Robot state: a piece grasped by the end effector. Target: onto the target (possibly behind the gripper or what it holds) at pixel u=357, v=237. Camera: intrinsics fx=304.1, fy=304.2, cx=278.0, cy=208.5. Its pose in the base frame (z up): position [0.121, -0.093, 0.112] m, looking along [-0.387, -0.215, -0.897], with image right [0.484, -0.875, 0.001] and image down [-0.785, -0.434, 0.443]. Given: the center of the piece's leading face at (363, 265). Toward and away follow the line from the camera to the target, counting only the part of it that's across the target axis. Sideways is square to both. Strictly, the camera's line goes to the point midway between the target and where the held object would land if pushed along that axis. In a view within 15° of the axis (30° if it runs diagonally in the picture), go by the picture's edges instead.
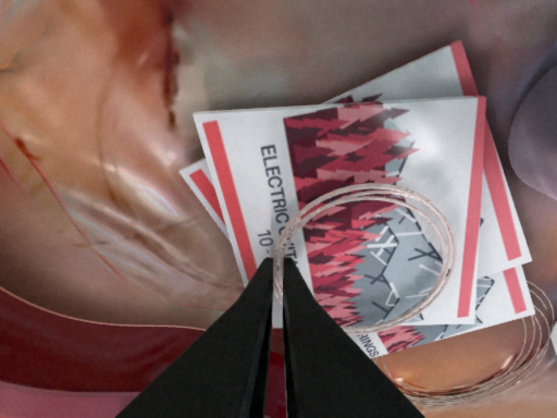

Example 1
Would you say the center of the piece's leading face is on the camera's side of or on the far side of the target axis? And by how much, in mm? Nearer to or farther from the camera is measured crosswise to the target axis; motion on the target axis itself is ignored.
far side, 8.8 mm
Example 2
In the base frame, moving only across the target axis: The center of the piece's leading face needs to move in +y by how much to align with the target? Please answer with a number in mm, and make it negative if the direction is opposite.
+5.8
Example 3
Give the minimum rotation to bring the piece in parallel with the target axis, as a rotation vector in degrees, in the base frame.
[1, 0, 0]
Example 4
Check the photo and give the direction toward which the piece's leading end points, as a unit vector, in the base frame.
[0.01, -0.02, -1.00]
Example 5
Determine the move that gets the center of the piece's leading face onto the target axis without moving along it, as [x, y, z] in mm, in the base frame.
[7.0, 5.8, 0.0]
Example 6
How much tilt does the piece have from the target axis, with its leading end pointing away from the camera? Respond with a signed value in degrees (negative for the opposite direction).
+1
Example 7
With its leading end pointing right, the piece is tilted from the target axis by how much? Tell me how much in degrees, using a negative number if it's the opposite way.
+1
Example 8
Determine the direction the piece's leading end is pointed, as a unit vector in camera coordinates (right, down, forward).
[0.02, -0.44, 0.90]
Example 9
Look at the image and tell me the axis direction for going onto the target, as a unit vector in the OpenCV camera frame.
[0.00, -0.44, 0.90]
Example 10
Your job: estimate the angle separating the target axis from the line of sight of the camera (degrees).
35°
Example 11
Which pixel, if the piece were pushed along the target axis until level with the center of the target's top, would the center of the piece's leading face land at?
(359, 257)
